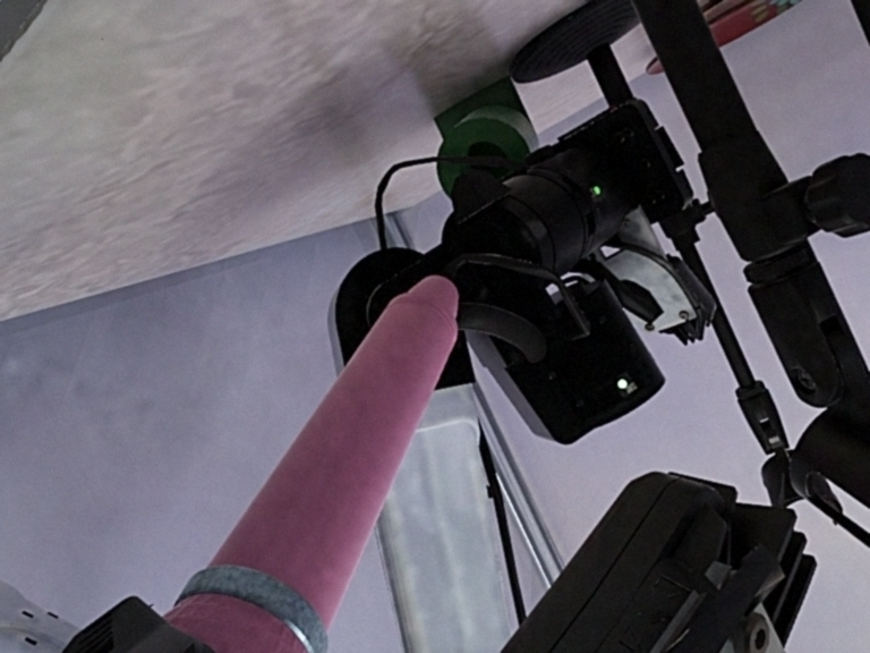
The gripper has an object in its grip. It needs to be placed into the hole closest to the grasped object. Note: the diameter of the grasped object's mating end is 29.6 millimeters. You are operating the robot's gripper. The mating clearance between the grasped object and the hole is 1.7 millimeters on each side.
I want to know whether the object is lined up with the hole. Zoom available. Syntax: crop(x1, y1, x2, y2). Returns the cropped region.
crop(190, 10, 690, 510)
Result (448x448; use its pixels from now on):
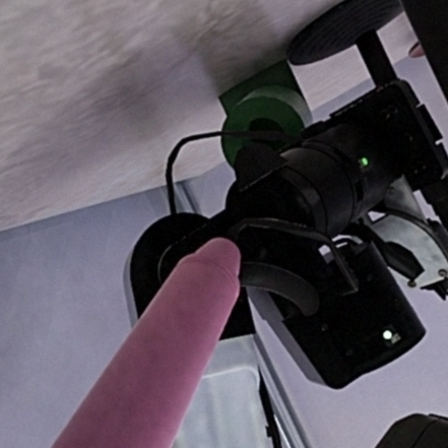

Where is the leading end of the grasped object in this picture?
(222, 253)

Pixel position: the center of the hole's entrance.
(263, 140)

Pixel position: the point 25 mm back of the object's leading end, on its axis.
(207, 280)

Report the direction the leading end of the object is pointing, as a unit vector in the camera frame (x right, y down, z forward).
[0.27, -0.52, 0.82]

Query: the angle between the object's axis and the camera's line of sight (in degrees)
33.1 degrees

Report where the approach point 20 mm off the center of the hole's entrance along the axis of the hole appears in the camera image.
(259, 146)

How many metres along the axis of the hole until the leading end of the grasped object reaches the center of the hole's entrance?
Hard to tell when looking along the axis: probably 0.161 to 0.214 m. A look from the side would help.

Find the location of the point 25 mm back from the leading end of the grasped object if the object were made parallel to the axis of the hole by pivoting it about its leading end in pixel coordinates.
(211, 273)

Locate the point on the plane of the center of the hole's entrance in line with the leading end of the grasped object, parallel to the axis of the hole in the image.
(278, 154)

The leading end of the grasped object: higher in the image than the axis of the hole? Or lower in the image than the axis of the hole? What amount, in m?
lower, 0.009 m

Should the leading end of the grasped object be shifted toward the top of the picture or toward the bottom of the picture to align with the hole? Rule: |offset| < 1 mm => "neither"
up

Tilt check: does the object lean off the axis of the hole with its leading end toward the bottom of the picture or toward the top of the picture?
up

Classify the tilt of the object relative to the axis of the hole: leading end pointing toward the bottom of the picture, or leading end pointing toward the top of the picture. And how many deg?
up, 8.9 degrees

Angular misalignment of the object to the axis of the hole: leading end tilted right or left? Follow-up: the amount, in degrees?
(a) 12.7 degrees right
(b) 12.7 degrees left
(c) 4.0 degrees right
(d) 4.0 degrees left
c

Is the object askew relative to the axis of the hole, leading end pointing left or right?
right
